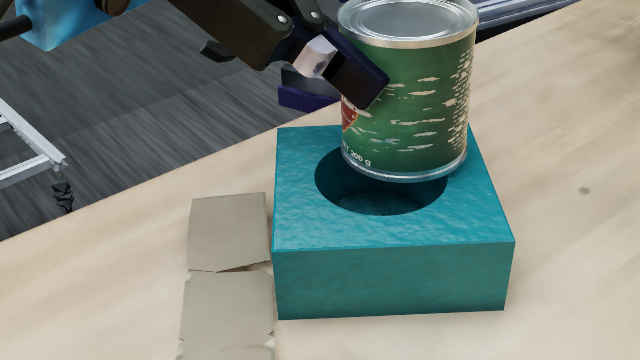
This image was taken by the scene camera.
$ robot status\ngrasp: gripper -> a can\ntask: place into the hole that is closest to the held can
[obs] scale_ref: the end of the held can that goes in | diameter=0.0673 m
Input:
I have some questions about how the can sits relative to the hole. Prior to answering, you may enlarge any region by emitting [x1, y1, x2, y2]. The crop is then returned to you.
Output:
[140, 20, 480, 360]
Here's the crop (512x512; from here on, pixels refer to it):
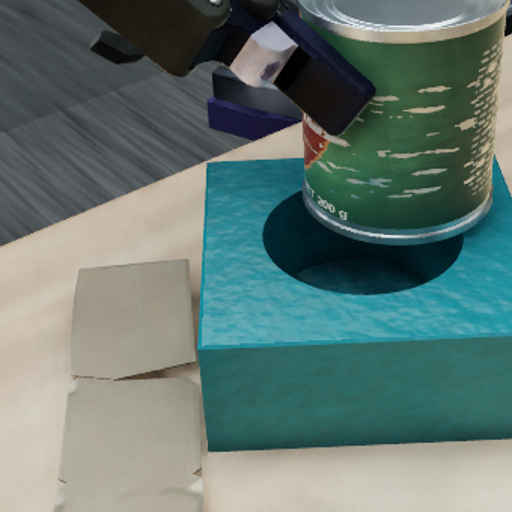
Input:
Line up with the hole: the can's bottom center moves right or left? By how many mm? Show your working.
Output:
Bottom at (396, 192), hole at (362, 232)
Gap along the axis ≈ 2.1 mm
Pushed straight in, it lands at (396, 197)
Its miss has a component of 33.0 px right
Scale that way ≈ 2.87 px/mm
Offset = 33.0 / 2.87 = 11.5 mm
So: Left, 11.5 mm
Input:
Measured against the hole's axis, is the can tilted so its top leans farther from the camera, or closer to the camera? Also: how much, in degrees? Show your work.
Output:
Bottom at (396, 192)
50 mm back along its center line: (399, 63)
If it were straight, that would be at (402, 64)
The difference has a component of 1.0 px farther from the camera
At about 1.35 px/mm, that's 1.0 / 1.35 = 0.7 mm
Its top leans asin(0.7 / 50) = 1° that way, so its bottom points closer to the camera
So: Farther, 1 degree
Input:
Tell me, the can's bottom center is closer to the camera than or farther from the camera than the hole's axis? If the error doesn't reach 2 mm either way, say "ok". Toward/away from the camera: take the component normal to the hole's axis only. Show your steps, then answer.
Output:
Bottom at (396, 192), hole at (362, 232)
Gap along the axis ≈ 2.1 mm
Pushed straight in, it lands at (396, 197)
Its miss has a component of 36.3 px farther from the camera
Scale that way ≈ 1.6 px/mm
Offset = 36.3 / 1.6 = 22.7 mm
So: Farther
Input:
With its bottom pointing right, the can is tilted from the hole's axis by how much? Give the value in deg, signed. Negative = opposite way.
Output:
+1
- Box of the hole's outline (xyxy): [262, 179, 463, 294]
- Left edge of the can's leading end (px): (302, 190)
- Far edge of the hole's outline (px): (365, 179)
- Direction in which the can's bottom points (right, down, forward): [0.05, 0.82, 0.57]
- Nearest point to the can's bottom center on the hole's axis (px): (362, 227)
